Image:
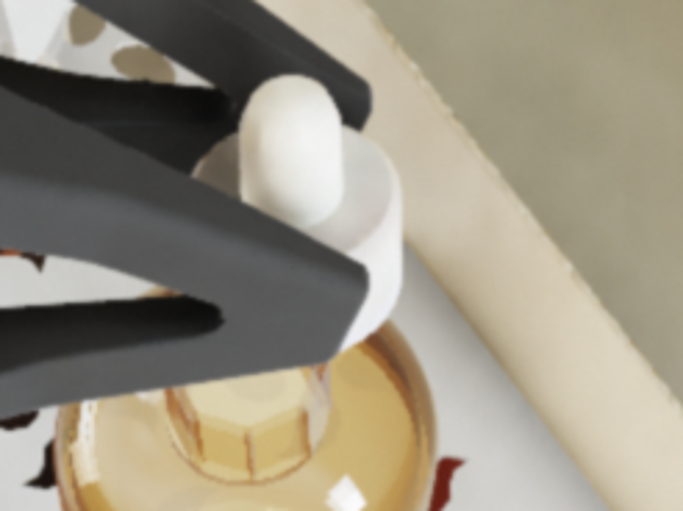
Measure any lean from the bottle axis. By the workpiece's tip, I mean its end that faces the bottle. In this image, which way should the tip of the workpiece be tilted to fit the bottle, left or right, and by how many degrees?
Left, 2 degrees
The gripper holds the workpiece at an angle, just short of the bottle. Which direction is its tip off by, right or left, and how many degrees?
Right, 2 degrees
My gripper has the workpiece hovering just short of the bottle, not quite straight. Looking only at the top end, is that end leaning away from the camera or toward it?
Away from the camera.
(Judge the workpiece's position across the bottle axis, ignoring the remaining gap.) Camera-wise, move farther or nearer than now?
Farther
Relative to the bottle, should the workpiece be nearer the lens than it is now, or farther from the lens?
Farther
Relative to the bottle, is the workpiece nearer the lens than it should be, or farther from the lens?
Nearer
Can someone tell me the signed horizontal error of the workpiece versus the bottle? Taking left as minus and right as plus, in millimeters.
+6.4 mm
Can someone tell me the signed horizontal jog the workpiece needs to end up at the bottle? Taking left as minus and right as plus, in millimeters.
-6.4 mm
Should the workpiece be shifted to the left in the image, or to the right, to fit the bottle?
It should be shifted to the left.
